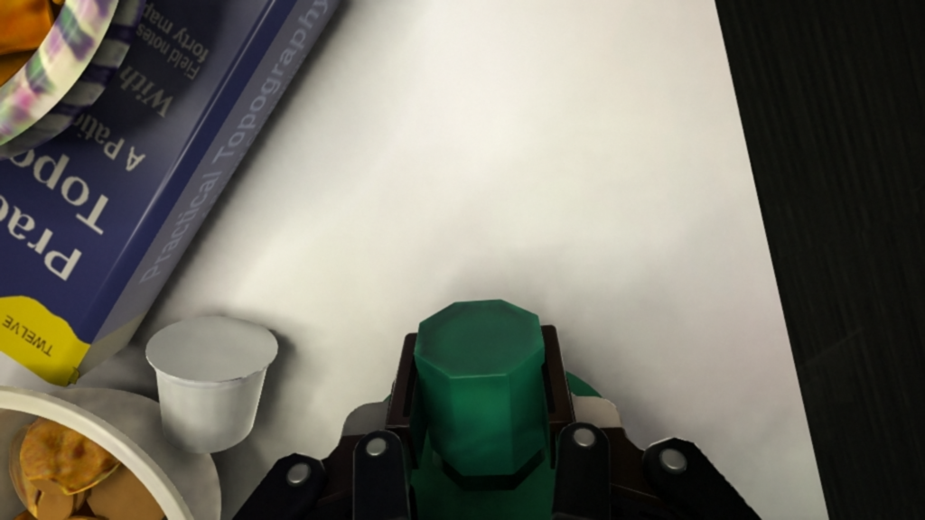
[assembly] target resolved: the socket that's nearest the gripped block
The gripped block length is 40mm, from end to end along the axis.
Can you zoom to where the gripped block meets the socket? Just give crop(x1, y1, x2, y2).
crop(340, 200, 660, 520)
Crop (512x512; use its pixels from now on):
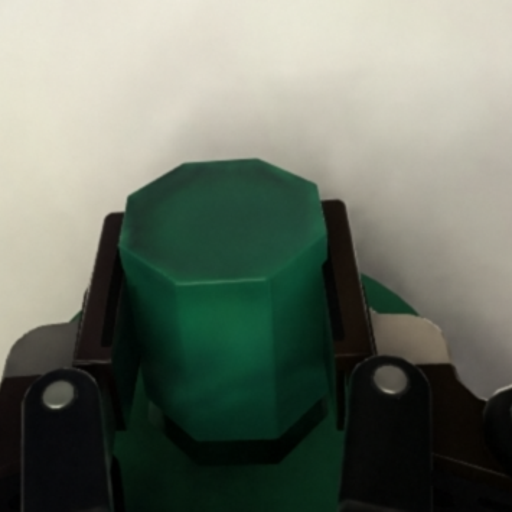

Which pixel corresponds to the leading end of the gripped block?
x=235, y=365

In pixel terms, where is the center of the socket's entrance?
x=236, y=387

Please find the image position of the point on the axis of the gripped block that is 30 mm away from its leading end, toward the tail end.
x=223, y=251

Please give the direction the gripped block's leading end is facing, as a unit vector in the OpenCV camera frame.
[0.10, 0.89, 0.45]

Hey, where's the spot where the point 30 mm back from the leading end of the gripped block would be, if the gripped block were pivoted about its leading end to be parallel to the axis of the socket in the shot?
x=222, y=252

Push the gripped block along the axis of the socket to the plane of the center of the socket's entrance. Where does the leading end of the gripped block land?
x=239, y=397

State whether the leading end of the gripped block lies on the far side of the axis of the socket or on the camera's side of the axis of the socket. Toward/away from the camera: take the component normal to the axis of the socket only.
Camera's side

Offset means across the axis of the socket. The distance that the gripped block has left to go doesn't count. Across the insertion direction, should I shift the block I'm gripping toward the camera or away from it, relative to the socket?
I should shift it away from the camera.

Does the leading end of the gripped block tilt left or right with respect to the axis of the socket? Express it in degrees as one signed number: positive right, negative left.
0

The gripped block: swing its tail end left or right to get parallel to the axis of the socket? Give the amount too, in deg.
0°

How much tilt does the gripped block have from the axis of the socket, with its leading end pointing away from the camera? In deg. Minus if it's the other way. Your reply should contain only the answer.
-1

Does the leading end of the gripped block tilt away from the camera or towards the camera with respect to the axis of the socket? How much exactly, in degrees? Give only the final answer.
Towards, 1°
